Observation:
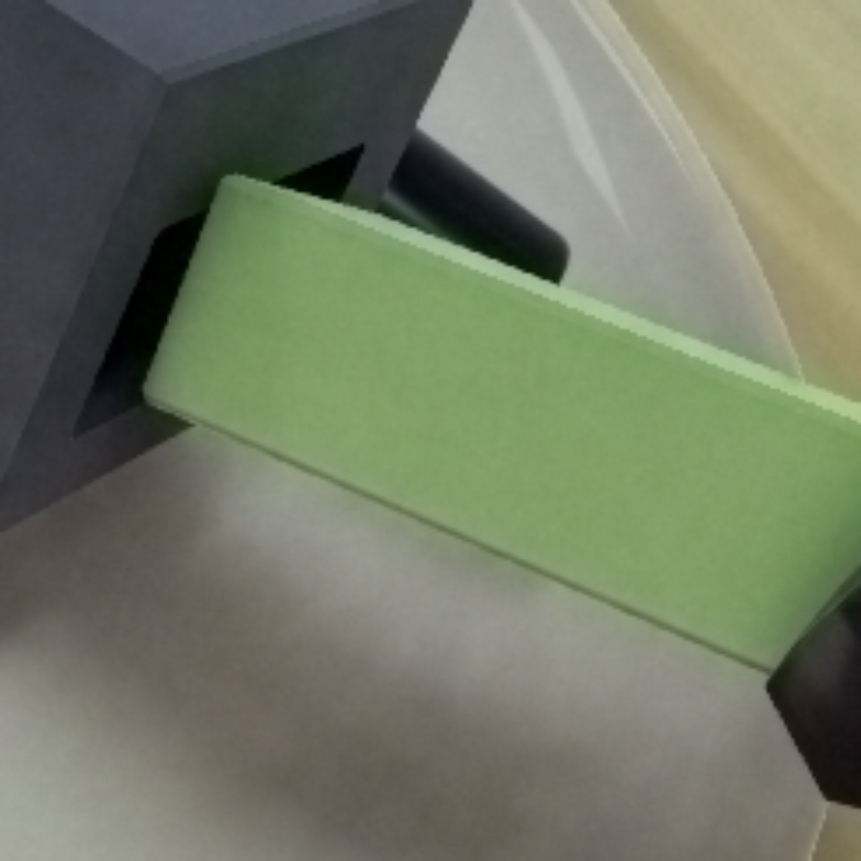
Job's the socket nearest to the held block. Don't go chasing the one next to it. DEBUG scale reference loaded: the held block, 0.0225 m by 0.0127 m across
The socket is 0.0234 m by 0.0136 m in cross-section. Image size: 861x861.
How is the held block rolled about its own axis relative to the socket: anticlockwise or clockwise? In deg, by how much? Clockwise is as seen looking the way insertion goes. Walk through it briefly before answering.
Across its leading end, its midline runs from [222, 405] to [302, 192]
Matched to the socket, that would run from [239, 401] to [285, 194]
So it's rolled about 19° clockwise
So: 19° clockwise

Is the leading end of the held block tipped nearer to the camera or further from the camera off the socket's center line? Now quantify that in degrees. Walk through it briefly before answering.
If it were straight, the held block would be seen about 72° from end-on
It's seen about 67° from end-on
Its tail end leans 72 - 67 = 5° nearer to the camera, so its leading end points further from the camera
So: 5° further

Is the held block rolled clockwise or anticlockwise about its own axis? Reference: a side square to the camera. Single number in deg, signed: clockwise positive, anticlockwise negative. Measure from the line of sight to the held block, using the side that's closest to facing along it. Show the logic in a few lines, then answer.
Across its leading end, its midline runs from [222, 405] to [302, 192]
Square to the camera, that would run from [218, 404] to [306, 193]
So it's rolled about 5° anticlockwise
So: -5

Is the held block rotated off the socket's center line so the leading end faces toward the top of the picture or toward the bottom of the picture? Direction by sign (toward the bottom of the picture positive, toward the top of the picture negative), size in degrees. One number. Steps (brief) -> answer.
Leading end at [262, 299]
30 mm back along its center line: [758, 505]
If it were straight, that would be at [717, 603]
The difference has a component of 103.4 px toward the top of the picture
At about 19.33 px/mm, that's 103.4 / 19.33 = 5.3 mm
Its tail end leans asin(5.3 / 30) = 10° that way, so its leading end points toward the bottom of the picture
So: 10
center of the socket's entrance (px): [225, 284]
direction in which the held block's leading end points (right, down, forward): [-0.86, -0.35, 0.36]
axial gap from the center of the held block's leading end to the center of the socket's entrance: 2.2 mm
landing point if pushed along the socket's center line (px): [231, 278]
